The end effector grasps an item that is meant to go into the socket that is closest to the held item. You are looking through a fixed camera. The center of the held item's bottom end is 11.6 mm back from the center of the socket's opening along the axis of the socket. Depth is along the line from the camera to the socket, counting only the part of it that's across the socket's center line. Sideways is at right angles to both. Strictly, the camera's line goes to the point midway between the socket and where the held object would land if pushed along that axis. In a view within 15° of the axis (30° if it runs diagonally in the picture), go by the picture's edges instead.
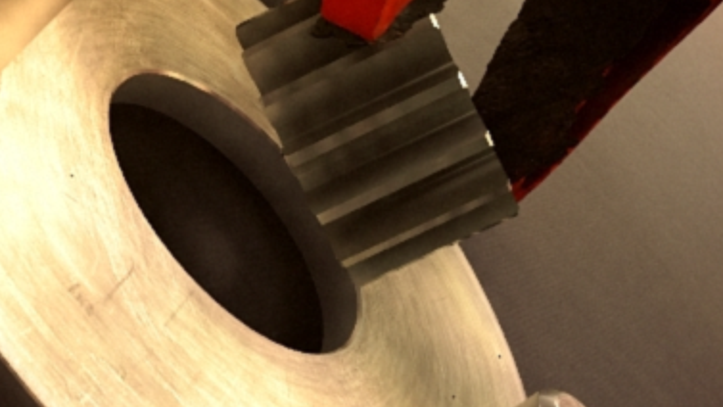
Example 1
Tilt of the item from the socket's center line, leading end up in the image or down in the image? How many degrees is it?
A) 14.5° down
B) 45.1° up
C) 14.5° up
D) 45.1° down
C
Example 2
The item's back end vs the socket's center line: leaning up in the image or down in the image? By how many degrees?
14.5° down
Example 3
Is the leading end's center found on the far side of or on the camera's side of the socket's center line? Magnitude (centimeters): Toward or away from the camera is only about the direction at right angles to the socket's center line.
0.13 cm to the far side
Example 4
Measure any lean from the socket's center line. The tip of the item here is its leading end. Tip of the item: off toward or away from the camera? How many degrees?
Toward, 17.9°
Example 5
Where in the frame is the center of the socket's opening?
(241, 206)
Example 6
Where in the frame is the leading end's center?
(298, 157)
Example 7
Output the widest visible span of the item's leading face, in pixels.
290
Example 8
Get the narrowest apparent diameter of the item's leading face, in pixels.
25
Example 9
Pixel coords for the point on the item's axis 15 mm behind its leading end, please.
(392, 112)
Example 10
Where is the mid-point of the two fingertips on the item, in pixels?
(382, 120)
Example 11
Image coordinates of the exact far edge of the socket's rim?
(293, 163)
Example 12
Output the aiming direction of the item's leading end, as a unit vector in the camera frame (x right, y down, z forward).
[-0.90, 0.42, 0.14]
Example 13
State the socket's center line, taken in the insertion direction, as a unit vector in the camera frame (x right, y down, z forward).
[-0.69, 0.57, 0.45]
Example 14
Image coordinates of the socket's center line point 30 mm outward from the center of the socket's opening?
(390, 81)
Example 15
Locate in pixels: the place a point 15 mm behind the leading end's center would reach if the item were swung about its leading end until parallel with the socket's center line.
(374, 93)
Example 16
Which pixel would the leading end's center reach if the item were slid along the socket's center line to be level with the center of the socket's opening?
(243, 203)
